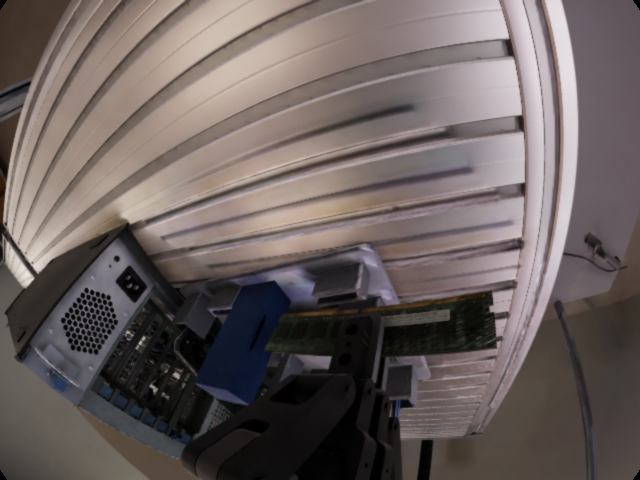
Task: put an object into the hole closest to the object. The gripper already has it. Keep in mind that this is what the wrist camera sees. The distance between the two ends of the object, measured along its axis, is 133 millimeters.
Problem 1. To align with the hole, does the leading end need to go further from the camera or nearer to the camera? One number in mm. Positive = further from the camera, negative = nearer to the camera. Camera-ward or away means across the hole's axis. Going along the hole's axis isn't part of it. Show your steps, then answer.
Leading end at (273, 332), hole at (258, 332)
Gap along the axis ≈ 14.1 mm
Pushed straight in, it lands at (258, 332)
Its miss has a component of 0.1 px nearer to the camera
Scale that way ≈ 0.95 px/mm
Offset = 0.1 / 0.95 = 0.1 mm
Answer: +0.1
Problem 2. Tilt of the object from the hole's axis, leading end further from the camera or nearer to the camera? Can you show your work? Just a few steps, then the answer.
If it were straight, the object would be seen about 51° from end-on
It's seen about 44° from end-on
Its back end leans 51 - 44 = 7° nearer to the camera, so its leading end points further from the camera
Answer: Further
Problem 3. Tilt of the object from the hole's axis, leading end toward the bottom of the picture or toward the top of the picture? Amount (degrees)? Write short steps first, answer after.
Leading end at (273, 332)
50 mm back along its center line: (337, 332)
If it were straight, that would be at (341, 327)
The difference has a component of 4.4 px toward the bottom of the picture
At about 1.73 px/mm, that's 4.4 / 1.73 = 2.5 mm
Its back end leans asin(2.5 / 50) = 3° that way, so its leading end points toward the top of the picture
Answer: 3 deg up
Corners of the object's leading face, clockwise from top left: (281, 313), (283, 314), (265, 351), (263, 350)
